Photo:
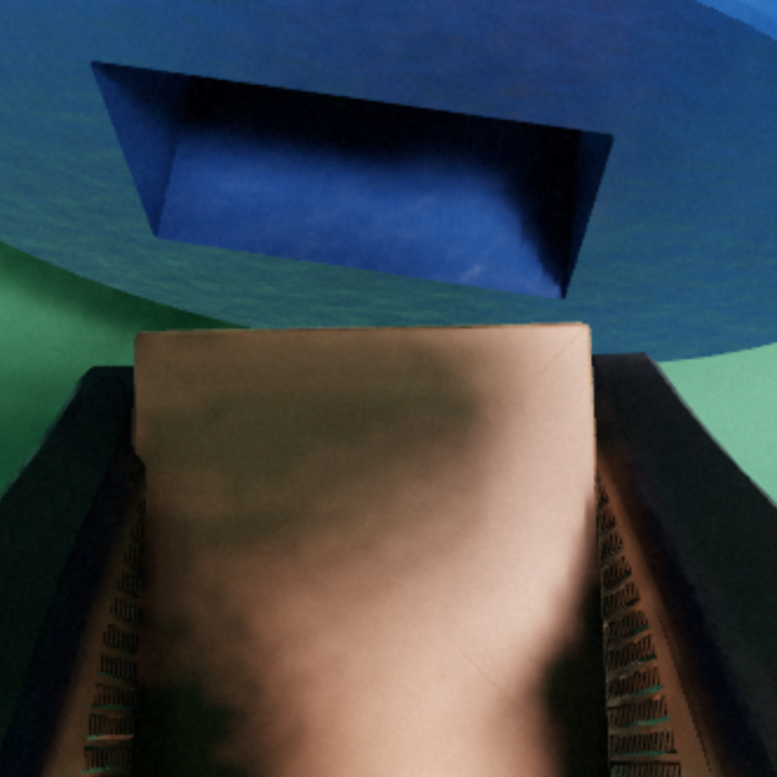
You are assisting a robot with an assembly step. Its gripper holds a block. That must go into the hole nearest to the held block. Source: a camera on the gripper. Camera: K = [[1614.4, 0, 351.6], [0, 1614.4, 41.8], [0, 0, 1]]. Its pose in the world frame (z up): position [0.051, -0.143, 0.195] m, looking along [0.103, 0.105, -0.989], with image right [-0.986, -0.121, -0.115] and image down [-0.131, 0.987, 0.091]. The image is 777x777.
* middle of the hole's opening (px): (353, 193)
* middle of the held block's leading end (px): (367, 332)
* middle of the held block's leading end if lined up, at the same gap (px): (330, 319)
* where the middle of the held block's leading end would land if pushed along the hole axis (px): (387, 207)
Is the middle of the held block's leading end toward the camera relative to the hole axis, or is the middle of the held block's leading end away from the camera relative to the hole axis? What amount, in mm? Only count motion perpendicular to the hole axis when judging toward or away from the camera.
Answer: away, 1.6 mm
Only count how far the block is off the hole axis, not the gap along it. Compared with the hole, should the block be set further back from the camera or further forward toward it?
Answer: Further forward
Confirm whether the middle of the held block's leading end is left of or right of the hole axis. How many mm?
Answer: right, 2.9 mm
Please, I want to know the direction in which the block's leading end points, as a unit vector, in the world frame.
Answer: [0.17, -0.94, -0.29]
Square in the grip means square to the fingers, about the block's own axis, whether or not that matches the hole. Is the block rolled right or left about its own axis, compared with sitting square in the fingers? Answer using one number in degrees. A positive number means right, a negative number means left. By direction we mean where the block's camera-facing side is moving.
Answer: -1
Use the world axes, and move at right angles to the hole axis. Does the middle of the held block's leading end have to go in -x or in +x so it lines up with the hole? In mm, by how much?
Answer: +x, 2.7 mm
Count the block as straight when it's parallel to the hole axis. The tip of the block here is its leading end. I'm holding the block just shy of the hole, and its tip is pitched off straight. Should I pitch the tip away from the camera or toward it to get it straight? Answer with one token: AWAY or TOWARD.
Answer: AWAY
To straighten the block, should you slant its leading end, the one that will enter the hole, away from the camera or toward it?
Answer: away
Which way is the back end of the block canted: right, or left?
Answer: It's canted right.
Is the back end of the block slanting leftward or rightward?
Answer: It slants rightward.
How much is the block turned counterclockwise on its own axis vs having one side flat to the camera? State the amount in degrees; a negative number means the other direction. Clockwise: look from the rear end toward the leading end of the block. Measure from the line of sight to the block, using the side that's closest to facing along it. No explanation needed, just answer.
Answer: 2
